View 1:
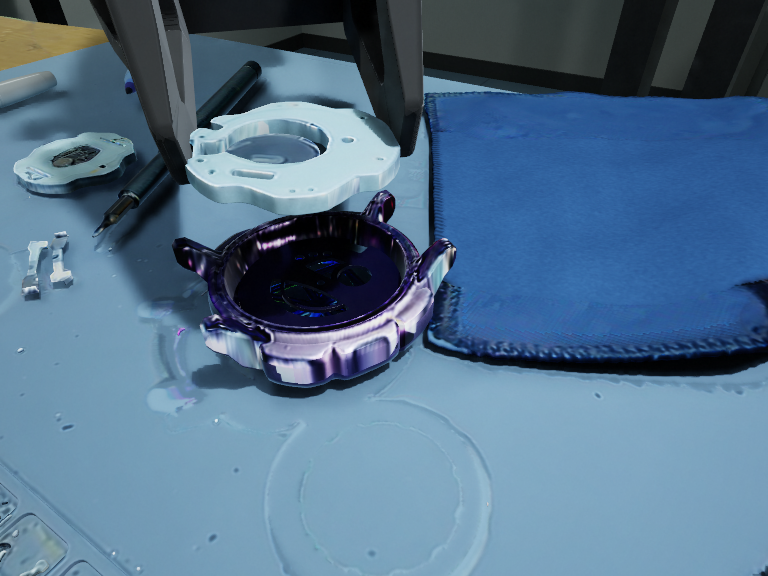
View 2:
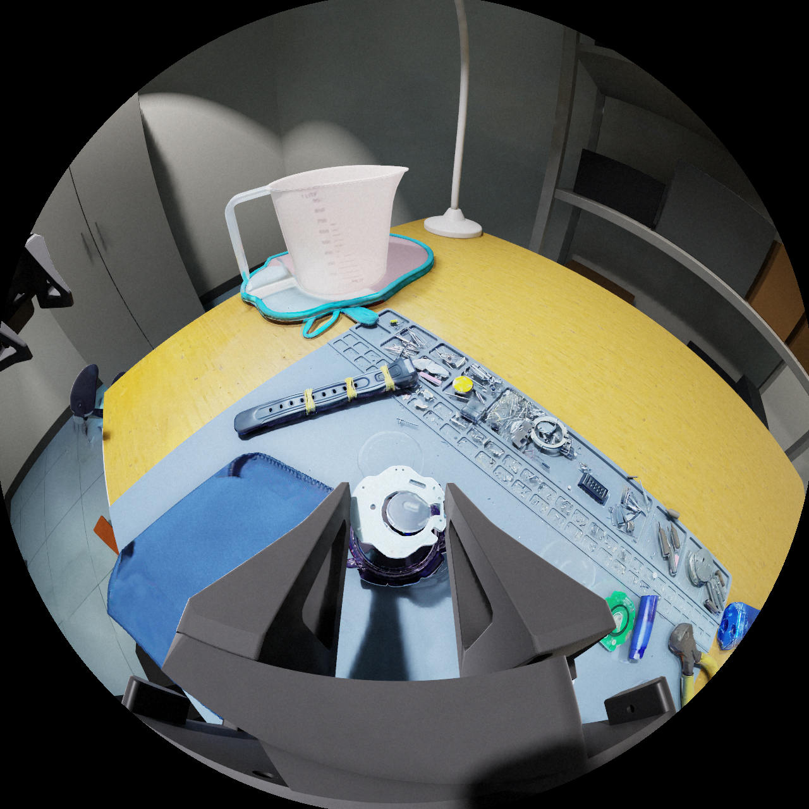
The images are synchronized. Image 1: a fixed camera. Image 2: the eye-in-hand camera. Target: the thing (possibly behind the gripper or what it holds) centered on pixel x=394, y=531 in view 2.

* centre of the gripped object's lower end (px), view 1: (295, 158)
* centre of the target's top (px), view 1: (320, 282)
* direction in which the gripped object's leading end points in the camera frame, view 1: [-0.03, 0.75, 0.66]
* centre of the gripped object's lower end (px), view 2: (398, 511)
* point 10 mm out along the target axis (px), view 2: (393, 527)
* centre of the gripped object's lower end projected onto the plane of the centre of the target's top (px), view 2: (398, 527)
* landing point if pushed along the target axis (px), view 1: (312, 289)

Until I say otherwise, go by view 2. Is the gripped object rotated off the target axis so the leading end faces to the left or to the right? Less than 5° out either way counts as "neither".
neither

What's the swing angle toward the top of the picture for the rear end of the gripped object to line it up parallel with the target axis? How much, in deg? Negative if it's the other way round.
-2

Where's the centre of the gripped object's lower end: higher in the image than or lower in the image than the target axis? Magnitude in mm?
higher, 2 mm

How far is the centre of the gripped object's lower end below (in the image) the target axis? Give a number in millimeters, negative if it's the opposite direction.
-2

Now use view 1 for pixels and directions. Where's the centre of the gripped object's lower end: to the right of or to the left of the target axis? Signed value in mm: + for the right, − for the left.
-2

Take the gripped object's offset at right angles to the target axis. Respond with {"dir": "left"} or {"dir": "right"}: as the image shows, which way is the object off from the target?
{"dir": "left"}
